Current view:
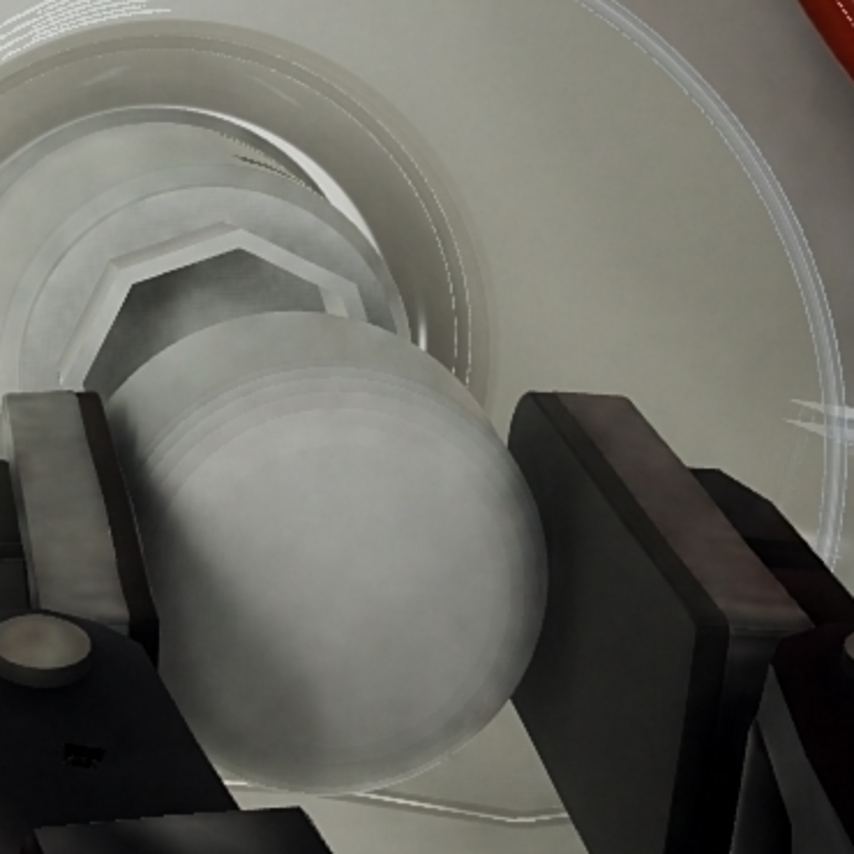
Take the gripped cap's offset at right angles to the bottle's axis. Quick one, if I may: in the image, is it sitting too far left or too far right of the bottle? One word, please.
right
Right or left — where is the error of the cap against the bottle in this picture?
Right
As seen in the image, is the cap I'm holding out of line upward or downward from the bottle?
downward
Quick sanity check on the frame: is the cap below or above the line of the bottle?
Below
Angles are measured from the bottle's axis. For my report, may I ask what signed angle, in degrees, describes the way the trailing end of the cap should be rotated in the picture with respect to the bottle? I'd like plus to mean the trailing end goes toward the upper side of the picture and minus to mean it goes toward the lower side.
+3°
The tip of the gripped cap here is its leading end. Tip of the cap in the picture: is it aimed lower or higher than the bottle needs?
higher
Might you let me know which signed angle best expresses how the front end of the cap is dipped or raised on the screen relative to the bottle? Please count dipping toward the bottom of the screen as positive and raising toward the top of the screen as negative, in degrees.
-3°
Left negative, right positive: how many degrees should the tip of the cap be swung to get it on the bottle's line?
2°
